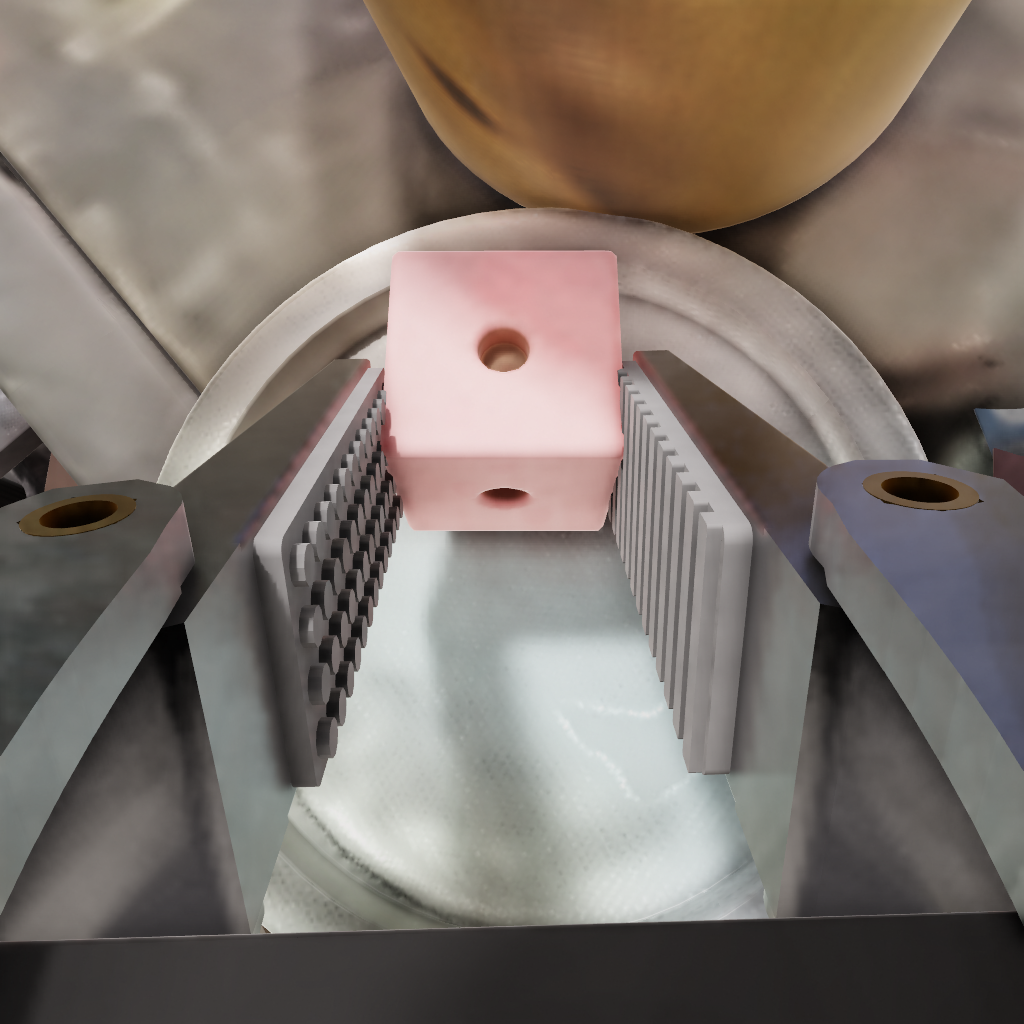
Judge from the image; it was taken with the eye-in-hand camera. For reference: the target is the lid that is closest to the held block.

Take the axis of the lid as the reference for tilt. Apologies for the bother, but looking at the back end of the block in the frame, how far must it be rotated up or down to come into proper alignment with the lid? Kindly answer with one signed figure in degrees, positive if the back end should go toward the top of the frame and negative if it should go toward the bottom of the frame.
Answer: -8°
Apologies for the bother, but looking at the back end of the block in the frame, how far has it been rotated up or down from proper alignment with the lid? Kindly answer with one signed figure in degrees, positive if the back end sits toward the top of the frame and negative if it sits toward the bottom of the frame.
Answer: +8°
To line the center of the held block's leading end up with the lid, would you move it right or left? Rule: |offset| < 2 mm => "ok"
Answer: Right
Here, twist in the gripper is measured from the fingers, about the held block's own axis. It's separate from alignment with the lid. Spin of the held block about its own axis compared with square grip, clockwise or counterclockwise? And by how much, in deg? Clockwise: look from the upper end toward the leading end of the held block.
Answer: Clockwise, 2°
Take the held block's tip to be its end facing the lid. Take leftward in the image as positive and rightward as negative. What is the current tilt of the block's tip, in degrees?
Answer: 5°
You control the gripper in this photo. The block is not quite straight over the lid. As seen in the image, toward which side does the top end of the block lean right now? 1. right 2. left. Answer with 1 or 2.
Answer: 1
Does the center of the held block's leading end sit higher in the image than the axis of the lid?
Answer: Yes
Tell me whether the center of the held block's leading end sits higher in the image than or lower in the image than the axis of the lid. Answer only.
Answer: Higher
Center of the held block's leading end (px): (506, 444)
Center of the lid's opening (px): (527, 576)
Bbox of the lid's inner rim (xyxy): [186, 256, 894, 964]
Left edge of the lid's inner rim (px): (186, 580)
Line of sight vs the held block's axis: 25°
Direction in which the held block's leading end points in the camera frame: [0.01, 0.34, 0.94]
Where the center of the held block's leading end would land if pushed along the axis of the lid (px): (509, 454)
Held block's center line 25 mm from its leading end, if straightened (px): (488, 387)
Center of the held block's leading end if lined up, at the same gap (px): (524, 572)
